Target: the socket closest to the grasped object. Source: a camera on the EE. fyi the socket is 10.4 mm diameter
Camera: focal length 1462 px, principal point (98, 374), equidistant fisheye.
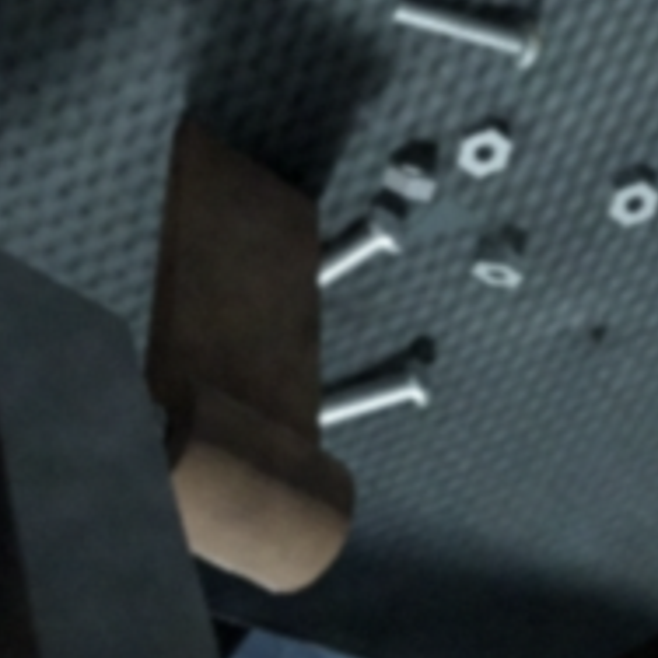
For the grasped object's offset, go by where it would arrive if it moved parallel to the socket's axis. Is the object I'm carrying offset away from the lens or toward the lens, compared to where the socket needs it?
It's offset toward the lens.

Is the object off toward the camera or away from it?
toward

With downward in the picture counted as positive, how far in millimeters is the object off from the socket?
-1 mm

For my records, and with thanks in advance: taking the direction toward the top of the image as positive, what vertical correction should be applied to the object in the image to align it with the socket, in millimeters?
-1 mm
